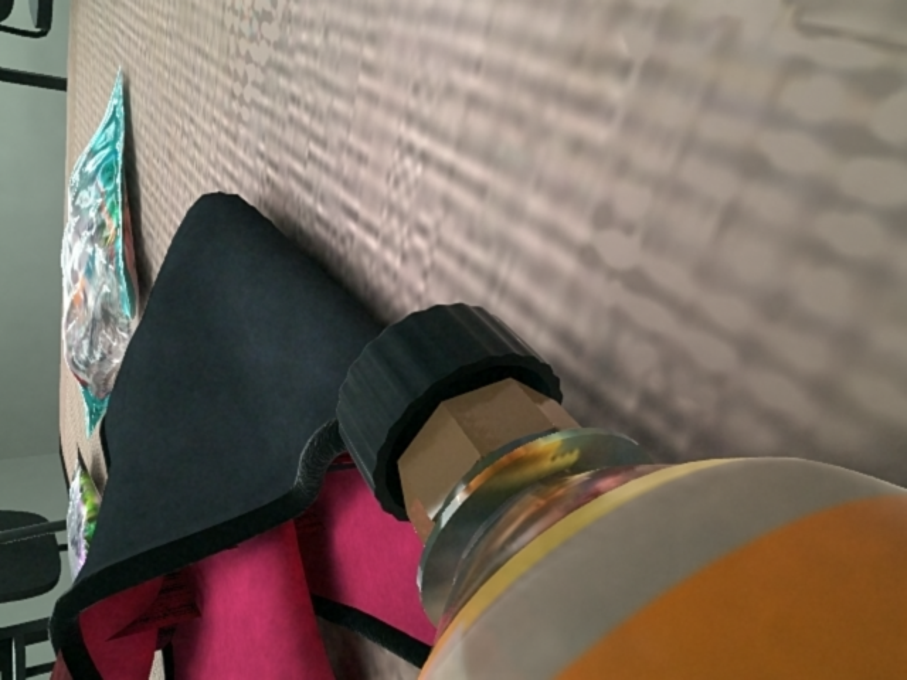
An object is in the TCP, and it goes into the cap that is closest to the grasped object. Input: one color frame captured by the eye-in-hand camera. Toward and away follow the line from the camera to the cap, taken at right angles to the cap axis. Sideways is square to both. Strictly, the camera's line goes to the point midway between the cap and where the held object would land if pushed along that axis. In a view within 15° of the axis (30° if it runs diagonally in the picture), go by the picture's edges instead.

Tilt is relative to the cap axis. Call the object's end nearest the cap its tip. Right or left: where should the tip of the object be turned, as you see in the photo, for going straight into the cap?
left
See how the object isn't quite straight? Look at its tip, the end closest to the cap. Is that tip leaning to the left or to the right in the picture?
Right
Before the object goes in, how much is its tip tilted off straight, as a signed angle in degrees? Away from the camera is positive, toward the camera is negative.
+8.0°
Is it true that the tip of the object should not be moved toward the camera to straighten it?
No
